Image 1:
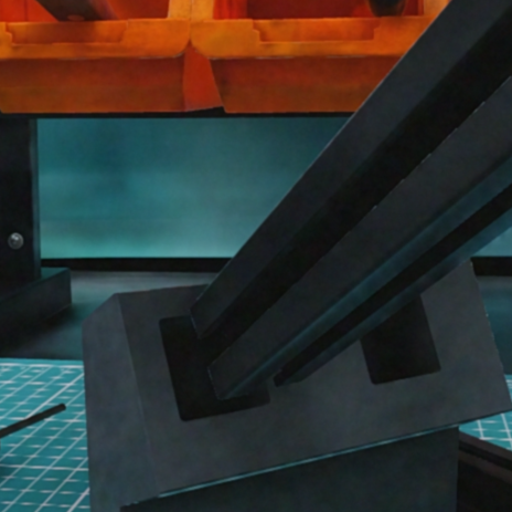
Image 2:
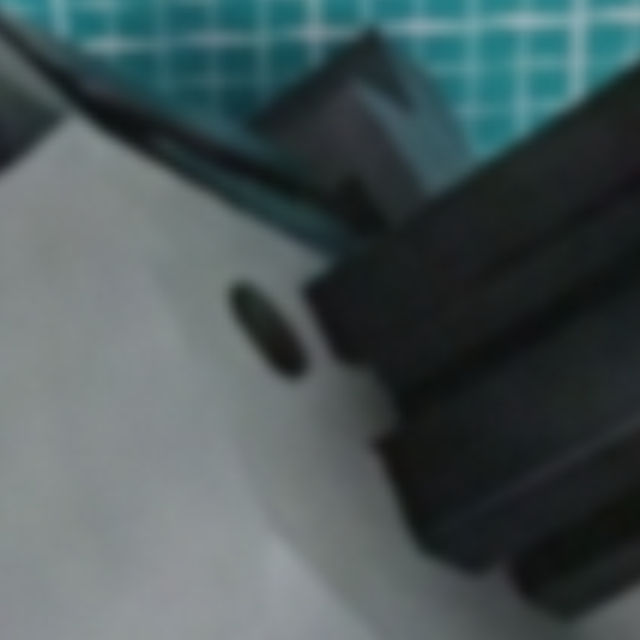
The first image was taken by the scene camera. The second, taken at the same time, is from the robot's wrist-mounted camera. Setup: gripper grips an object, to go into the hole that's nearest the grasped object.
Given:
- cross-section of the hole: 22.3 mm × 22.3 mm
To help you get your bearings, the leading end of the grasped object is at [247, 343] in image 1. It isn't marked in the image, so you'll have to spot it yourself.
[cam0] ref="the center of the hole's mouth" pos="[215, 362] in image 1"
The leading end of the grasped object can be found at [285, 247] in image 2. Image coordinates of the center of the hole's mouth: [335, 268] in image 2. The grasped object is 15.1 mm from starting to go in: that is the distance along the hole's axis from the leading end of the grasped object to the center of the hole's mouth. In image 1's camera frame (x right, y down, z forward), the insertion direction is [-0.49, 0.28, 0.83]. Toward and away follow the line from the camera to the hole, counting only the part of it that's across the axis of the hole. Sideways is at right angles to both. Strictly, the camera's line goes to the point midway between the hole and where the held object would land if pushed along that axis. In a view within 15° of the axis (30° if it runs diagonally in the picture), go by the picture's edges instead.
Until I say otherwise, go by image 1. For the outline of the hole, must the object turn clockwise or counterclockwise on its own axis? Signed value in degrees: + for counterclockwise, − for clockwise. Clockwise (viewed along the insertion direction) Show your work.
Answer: Across its leading end, its midline runs from [232, 298] to [263, 390]
Matched to the hole, that would run from [233, 298] to [261, 390]
So it's rolled about 2° counterclockwise
So: -2
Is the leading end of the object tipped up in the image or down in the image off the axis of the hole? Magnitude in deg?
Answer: down, 7°
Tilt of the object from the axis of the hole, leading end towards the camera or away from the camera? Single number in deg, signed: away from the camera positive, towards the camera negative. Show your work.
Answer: If it were straight, the object would be seen about 32° from end-on
It's seen about 31° from end-on
Its tail end leans 32 - 31 = 1° towards the camera, so its leading end points away from the camera
So: 1
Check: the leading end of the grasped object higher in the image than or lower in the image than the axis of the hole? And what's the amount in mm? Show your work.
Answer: Leading end at [247, 343], hole at [215, 362]
Gap along the axis ≈ 15.1 mm
Pushed straight in, it lands at [215, 361]
Its miss has a component of 1.1 px up in the image
Scale that way ≈ 4.65 px/mm
Offset = 1.1 / 4.65 = 0.2 mm
So: higher, 0.2 mm
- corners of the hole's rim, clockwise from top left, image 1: [157, 319], [247, 307], [271, 404], [180, 422]
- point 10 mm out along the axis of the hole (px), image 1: [236, 351]
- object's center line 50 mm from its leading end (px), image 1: [367, 232]
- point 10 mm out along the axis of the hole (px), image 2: [302, 254]
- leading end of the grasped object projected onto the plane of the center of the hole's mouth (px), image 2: [337, 269]
